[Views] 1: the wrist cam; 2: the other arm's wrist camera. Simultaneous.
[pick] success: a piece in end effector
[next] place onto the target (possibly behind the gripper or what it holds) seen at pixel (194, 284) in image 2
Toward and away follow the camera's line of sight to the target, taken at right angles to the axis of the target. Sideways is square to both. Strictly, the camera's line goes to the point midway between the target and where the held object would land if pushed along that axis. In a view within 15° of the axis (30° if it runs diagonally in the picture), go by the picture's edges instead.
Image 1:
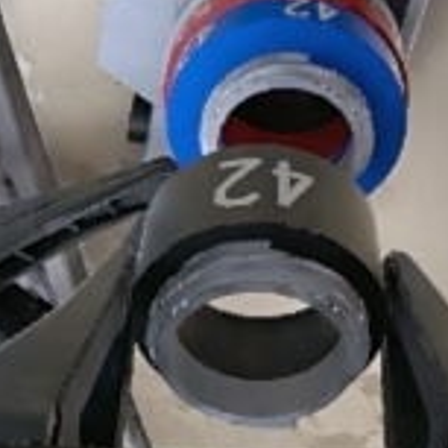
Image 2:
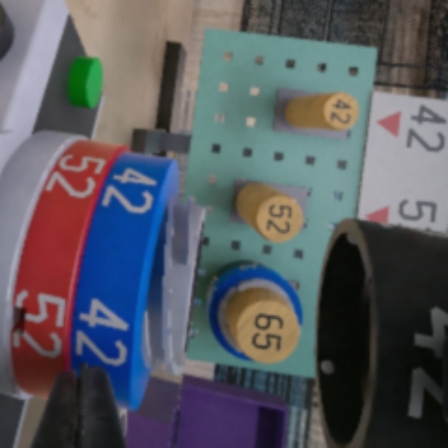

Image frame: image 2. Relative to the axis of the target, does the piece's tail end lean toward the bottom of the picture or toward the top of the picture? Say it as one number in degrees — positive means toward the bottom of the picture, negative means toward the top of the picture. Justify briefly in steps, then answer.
Leading end at [338, 331]
10 mm back along its center line: [387, 341]
If it were straight, that would be at [388, 342]
The difference has a component of 0.5 px toward the top of the picture
At about 5.0 px/mm, that's 0.5 / 5.0 = 0.1 mm
Its tail end leans asin(0.1 / 10) = 1° that way, so its leading end points toward the bottom of the picture
So: -1
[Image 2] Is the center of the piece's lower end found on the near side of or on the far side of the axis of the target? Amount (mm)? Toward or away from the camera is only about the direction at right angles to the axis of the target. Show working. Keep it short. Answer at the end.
Image 2: leading end at [338, 331], target at [194, 284]
Image 1: leading end at [260, 241], target at [285, 147]
Let g be the gap along the axis, d the offset away from image 2's camera, and s the offset downward in image 2
s ≈ 3.6 mm
In image 2 it looks 32.1 mm out along the axis: 1.0 g + 0.03 d = 32.1
In image 1 it looks -5.0 mm across the axis (right is positive): 0.99 d - 0.12 s = -5.0
Solving: g = 32.2 mm, d = -4.6 mm
So: near side, 4.6 mm
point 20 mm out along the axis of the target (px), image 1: [285, 196]
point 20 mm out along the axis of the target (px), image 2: [278, 301]
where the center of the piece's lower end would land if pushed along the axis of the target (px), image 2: [192, 299]
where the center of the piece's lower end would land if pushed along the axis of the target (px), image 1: [265, 157]
